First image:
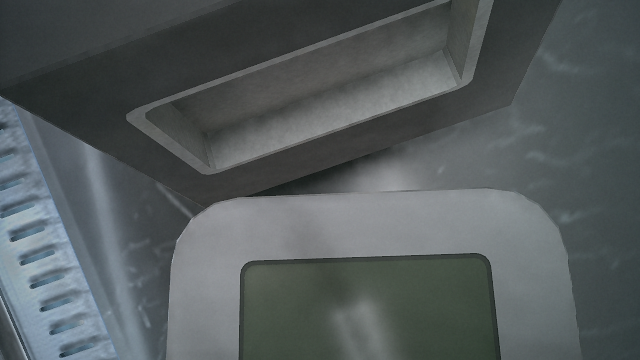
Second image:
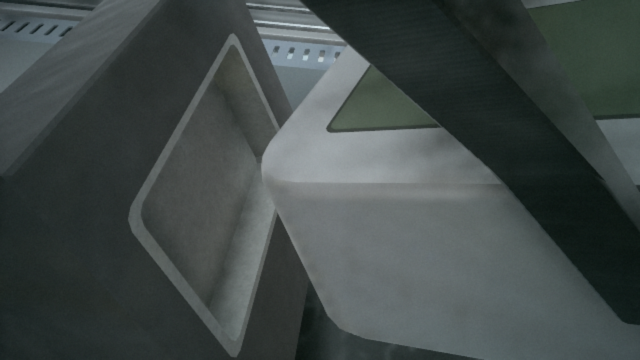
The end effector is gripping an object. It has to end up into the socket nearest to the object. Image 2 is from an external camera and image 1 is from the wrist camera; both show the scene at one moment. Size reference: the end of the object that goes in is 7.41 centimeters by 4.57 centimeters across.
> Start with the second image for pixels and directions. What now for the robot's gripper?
Tilt the object's back end 8° up in the image and 13° away from the camera, pivoting on its leading end. Turn it 4° counterclockwise, as seen from its back end. Then slide it straight in.
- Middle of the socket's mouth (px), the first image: [323, 97]
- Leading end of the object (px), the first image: [361, 213]
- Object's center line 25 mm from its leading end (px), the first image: [366, 325]
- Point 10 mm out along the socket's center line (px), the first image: [335, 133]
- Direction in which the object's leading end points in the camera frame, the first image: [-0.02, -0.96, 0.27]
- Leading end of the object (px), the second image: [341, 158]
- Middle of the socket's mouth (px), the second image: [234, 178]
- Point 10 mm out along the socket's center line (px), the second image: [267, 171]
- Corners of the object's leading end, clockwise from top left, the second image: [358, 26], [397, 158], [322, 307], [250, 159]
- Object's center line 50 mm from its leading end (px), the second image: [555, 154]
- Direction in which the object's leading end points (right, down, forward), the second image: [-0.86, 0.00, 0.51]
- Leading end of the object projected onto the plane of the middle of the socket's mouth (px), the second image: [235, 178]
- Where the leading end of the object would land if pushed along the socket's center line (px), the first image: [322, 97]
